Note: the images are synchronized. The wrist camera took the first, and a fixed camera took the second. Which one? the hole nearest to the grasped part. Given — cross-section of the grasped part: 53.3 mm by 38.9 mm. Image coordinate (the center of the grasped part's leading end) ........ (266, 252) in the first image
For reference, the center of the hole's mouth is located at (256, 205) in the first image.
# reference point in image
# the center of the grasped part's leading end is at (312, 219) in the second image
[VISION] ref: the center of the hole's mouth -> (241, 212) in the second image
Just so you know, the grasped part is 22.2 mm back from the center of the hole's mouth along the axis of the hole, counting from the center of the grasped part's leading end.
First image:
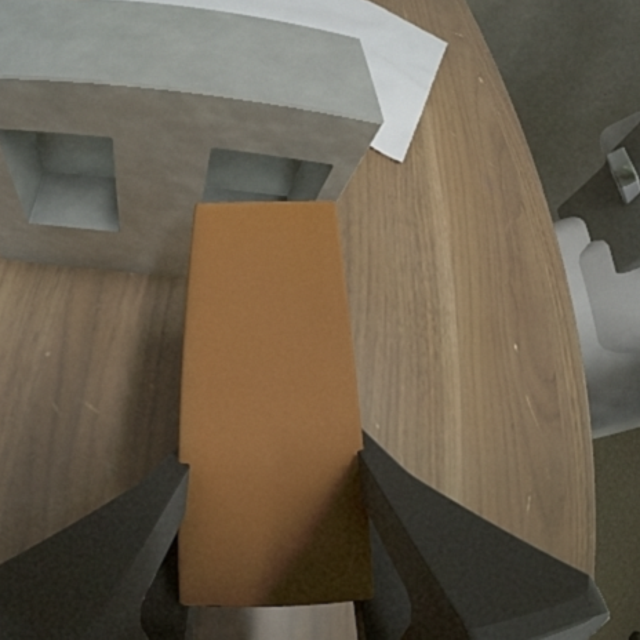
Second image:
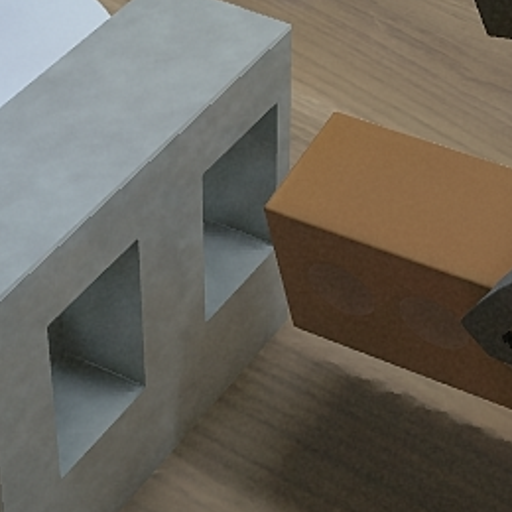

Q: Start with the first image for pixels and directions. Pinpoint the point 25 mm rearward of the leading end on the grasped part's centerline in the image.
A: (268, 323)

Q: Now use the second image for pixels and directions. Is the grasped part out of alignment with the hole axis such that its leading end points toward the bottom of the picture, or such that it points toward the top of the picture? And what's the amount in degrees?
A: 1.5° down

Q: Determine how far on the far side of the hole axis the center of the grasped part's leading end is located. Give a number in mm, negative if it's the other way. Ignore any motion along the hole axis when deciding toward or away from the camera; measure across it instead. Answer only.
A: -2.7

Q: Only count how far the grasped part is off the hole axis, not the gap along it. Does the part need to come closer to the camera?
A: No.

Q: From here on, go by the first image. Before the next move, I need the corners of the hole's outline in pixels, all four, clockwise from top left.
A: (211, 147), (334, 164), (290, 248), (195, 239)

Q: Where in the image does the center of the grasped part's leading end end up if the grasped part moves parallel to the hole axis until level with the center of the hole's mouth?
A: (265, 196)

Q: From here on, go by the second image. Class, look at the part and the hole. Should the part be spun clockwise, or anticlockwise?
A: clockwise

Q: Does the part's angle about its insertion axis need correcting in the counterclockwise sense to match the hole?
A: No.

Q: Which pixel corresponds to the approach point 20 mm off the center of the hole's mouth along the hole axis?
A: (301, 236)

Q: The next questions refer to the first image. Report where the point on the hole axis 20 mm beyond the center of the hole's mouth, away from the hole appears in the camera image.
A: (257, 254)

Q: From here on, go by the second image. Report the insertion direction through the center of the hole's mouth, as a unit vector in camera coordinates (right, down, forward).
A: [-0.87, -0.31, 0.37]

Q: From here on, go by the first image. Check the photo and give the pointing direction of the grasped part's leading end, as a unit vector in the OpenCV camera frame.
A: [-0.04, -0.83, 0.56]

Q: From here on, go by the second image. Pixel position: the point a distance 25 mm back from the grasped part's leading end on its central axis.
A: (390, 246)

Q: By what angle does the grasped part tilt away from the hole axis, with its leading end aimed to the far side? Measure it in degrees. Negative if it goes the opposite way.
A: 2.6

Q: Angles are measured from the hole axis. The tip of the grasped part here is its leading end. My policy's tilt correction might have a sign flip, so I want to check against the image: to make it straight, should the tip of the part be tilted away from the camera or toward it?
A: The tip should be tilted toward the camera.

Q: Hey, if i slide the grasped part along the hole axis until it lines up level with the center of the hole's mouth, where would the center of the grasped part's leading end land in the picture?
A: (244, 194)
